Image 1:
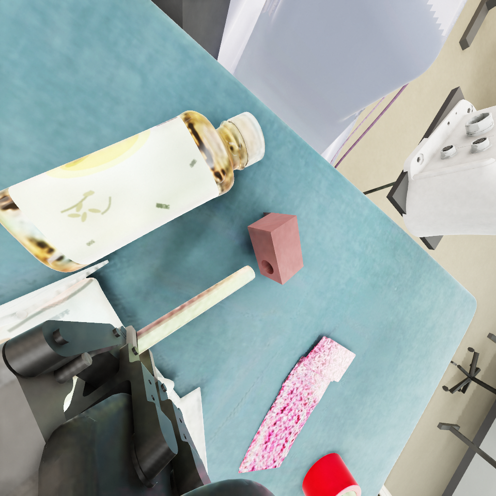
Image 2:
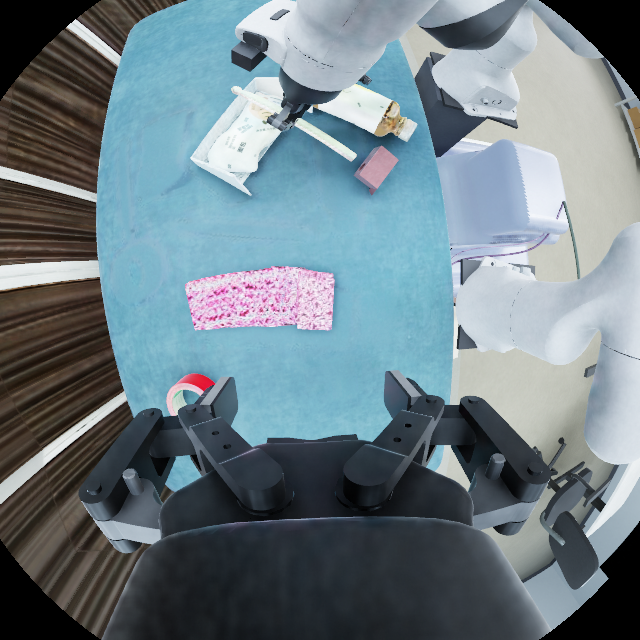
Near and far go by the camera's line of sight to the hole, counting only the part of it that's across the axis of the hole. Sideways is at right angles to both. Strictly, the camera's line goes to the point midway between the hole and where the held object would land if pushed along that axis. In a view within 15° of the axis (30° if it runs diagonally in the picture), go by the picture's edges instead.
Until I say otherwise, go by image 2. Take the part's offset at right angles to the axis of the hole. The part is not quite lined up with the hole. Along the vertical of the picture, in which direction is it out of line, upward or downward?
Upward

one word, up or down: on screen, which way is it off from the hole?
up

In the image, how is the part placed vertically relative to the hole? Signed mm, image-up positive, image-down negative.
+3.9 mm

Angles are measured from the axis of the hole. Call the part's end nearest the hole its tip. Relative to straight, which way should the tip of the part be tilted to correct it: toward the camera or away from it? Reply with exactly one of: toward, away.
away

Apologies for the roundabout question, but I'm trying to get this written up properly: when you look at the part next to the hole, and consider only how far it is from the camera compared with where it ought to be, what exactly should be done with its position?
Move it closer to the camera

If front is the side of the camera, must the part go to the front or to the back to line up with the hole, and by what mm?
To the front, 5.2 mm.
